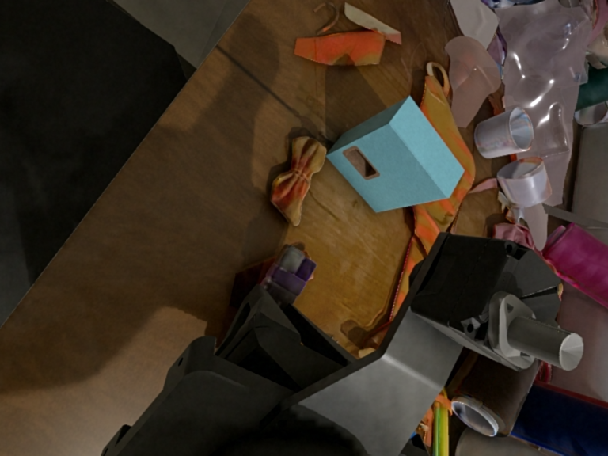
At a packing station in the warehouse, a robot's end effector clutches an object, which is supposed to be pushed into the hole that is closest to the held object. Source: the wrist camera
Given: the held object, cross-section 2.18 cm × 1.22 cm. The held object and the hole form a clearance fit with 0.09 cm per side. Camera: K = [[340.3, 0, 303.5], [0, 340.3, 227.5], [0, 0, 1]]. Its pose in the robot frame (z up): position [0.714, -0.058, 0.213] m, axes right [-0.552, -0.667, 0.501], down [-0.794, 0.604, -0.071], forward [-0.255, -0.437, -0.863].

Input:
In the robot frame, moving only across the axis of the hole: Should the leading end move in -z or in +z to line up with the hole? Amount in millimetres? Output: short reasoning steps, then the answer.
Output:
Move right ≈ -3.6 mm, along [-0.91, -0.16, 0.38]
Move away from the camera ≈ 6.6 mm, along [-0.38, -0.07, -0.92]
z: -3.6 × 0.38 + 6.6 × -0.92 = -7.4 mm
Answer: 7.4 mm -z
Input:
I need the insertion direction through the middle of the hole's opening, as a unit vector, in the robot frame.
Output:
[0.18, -0.98, 0.00]
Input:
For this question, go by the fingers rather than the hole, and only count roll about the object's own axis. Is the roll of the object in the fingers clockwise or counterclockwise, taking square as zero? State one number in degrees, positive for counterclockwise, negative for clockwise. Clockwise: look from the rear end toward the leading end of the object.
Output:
3
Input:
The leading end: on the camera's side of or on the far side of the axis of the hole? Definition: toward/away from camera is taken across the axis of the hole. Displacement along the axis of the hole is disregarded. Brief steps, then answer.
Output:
Leading end at [301, 252], hole at [361, 163]
Gap along the axis ≈ 82.8 mm
Pushed straight in, it lands at [368, 161]
Its miss has a component of 5.8 px towards the camera
Scale that way ≈ 0.89 px/mm
Offset = 5.8 / 0.89 = 6.5 mm
Answer: Camera's side
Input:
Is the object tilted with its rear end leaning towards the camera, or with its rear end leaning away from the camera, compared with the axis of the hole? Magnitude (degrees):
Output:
16° away
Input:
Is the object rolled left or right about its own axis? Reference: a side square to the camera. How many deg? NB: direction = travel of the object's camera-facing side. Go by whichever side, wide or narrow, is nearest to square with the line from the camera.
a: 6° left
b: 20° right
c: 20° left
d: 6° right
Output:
b
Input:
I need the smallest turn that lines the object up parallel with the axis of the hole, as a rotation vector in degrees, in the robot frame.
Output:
[12, 2, -11]
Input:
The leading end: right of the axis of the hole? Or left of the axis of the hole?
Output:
Right
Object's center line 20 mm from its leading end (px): [284, 280]
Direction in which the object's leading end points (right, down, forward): [0.52, -0.84, 0.12]
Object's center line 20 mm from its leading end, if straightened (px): [282, 278]
